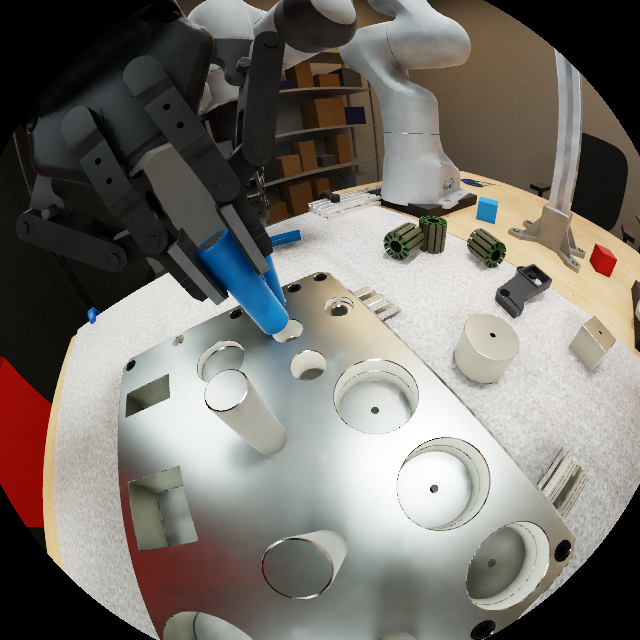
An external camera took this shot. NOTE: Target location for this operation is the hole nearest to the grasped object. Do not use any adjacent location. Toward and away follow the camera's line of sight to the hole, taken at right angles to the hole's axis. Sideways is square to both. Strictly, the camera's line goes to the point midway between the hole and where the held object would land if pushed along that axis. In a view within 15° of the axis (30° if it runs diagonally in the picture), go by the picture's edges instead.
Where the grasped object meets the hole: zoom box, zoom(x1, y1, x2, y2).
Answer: zoom(180, 210, 340, 370)
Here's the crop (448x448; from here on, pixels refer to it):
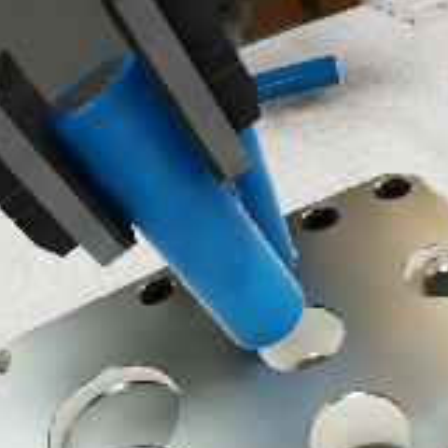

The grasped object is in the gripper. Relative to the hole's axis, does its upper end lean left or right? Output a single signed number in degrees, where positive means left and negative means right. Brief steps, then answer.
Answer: Lower end at [268, 315]
50 mm back along its center line: [133, 144]
If it were straight, that would be at [196, 110]
The difference has a component of 69.4 px left
At about 5.75 px/mm, that's 69.4 / 5.75 = 12.1 mm
Its upper end leans asin(12.1 / 50) = 14° that way, so its lower end points right
So: 14

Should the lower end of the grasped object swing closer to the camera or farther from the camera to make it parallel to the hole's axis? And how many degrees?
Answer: 2 degrees closer

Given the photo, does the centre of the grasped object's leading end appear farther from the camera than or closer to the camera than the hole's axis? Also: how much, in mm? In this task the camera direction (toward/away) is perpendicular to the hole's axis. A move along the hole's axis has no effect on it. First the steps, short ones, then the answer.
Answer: Lower end at [268, 315], hole at [300, 336]
Gap along the axis ≈ 3.3 mm
Pushed straight in, it lands at [272, 326]
Its miss has a component of 18.9 px farther from the camera
Scale that way ≈ 3.14 px/mm
Offset = 18.9 / 3.14 = 6.0 mm
So: 6.0 mm farther

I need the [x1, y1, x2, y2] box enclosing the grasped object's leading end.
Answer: [232, 282, 305, 351]

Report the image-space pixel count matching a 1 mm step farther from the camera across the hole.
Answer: 3.2
